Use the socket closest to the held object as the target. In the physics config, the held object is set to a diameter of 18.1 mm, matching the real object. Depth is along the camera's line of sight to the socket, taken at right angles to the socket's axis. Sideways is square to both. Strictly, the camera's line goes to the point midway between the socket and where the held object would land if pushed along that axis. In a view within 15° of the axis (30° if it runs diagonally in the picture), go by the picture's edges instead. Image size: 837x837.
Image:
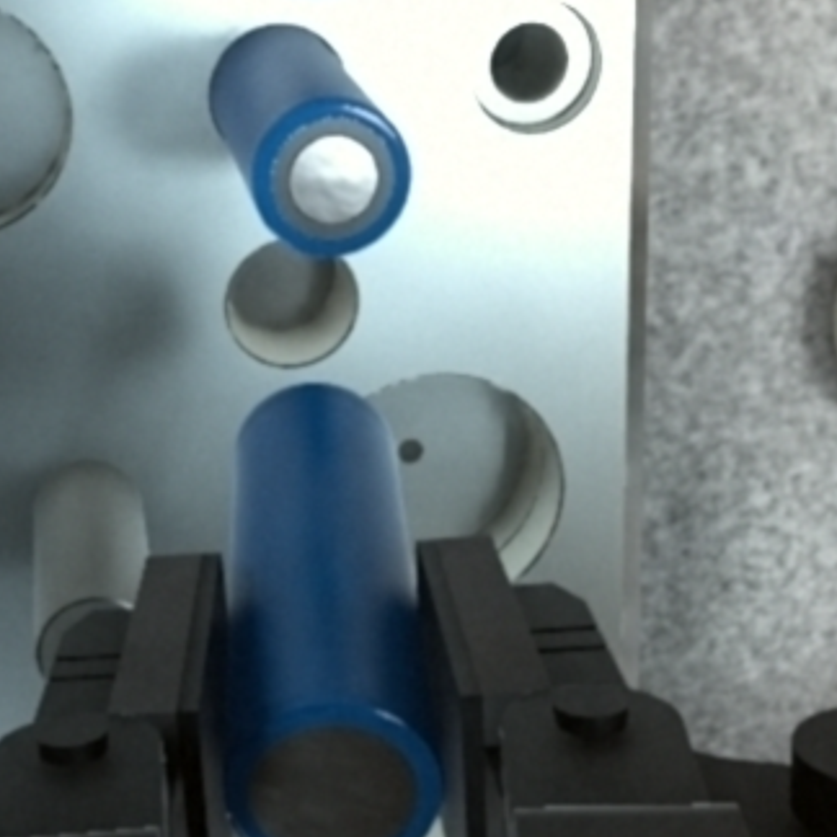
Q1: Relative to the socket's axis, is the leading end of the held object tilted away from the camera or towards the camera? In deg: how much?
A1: 1 degree towards
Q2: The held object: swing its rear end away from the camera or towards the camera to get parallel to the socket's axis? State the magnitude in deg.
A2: 1 degree towards
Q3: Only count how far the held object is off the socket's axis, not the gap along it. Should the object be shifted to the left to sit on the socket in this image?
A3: No
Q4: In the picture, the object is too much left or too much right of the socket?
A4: Too much left
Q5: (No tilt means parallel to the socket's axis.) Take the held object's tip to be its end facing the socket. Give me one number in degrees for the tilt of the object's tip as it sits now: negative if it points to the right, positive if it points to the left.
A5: -8°
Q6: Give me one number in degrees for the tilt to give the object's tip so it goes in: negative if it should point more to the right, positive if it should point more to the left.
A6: +8°
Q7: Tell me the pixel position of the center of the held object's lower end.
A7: [313, 452]
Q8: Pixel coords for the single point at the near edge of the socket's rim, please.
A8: [267, 245]
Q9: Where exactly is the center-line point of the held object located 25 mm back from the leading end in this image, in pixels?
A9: [319, 561]
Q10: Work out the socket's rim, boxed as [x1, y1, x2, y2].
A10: [228, 241, 355, 364]
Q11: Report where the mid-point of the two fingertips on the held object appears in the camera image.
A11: [325, 674]
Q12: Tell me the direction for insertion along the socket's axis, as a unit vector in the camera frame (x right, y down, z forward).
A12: [-0.11, -0.38, 0.92]
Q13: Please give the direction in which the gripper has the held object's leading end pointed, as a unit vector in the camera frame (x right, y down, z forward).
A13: [0.02, -0.44, 0.90]
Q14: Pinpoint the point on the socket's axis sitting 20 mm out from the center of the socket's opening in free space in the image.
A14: [313, 349]
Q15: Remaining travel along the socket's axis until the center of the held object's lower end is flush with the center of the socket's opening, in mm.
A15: 55 mm
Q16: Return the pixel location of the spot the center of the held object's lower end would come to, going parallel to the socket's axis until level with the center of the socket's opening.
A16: [255, 306]
